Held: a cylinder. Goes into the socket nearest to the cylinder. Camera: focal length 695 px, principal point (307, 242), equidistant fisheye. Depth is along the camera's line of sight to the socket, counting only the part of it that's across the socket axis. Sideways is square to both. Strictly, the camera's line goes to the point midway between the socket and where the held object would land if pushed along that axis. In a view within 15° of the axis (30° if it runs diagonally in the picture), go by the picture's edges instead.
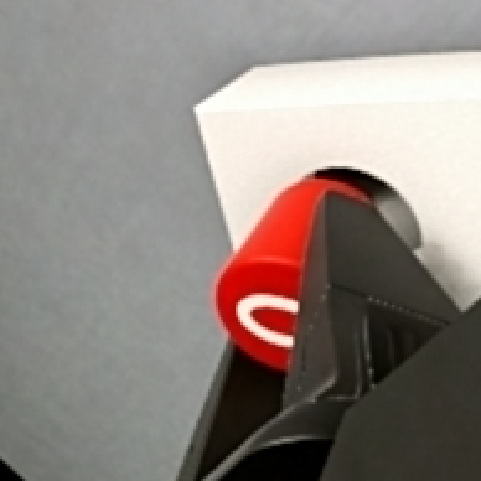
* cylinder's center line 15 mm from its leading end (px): (306, 277)
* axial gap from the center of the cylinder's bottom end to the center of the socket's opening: 2.3 mm
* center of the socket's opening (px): (350, 233)
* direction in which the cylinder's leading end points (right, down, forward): [0.33, -0.57, 0.75]
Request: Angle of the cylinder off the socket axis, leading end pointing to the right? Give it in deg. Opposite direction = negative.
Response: -5
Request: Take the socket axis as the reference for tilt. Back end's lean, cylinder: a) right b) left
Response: a
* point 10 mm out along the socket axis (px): (333, 258)
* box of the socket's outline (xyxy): [283, 165, 422, 295]
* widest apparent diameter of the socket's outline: 149 px
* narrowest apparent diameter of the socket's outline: 118 px
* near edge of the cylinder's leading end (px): (362, 190)
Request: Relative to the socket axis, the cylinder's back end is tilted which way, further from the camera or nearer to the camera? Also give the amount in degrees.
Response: further, 1°
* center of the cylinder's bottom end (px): (330, 234)
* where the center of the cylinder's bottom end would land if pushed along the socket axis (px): (334, 229)
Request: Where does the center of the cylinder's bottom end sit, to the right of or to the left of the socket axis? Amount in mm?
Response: left, 3.4 mm
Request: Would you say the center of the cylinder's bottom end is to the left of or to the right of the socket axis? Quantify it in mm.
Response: left, 3.4 mm
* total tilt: 5°
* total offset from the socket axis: 3.9 mm
